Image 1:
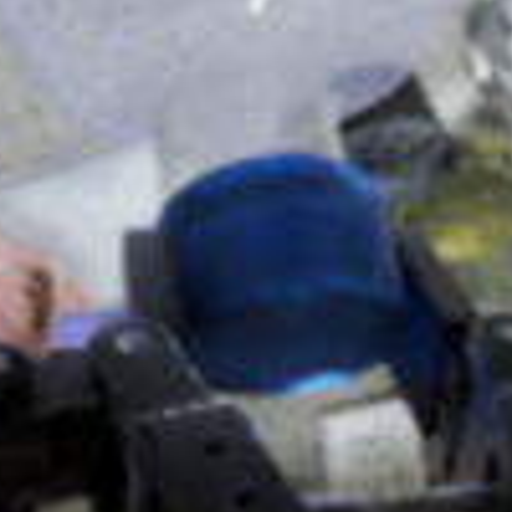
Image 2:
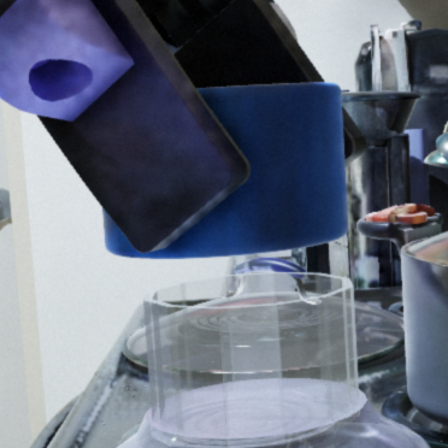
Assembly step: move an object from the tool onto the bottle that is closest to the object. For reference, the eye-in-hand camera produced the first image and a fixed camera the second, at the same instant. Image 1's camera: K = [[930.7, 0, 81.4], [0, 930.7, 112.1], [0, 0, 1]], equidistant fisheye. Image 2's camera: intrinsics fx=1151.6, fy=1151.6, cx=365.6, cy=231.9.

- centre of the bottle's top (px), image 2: (249, 288)
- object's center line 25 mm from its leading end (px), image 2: (219, 98)
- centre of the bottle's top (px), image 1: (253, 195)
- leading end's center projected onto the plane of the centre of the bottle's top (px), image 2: (231, 287)
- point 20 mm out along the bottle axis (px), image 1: (265, 290)
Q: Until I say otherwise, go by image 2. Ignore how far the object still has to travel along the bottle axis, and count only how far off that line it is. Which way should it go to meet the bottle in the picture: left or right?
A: Right
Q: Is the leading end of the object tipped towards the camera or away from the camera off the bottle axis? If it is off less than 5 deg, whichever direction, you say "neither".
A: neither
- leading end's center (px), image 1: (268, 218)
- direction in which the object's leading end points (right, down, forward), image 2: [0.05, 0.99, 0.11]
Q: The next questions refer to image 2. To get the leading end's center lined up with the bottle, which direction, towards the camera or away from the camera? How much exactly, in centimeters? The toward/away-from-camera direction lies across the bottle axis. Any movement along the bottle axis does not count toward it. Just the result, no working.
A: towards, 0.31 cm
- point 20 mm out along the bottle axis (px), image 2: (241, 172)
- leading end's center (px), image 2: (228, 243)
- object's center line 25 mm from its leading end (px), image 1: (286, 344)
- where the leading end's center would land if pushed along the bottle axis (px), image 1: (263, 183)
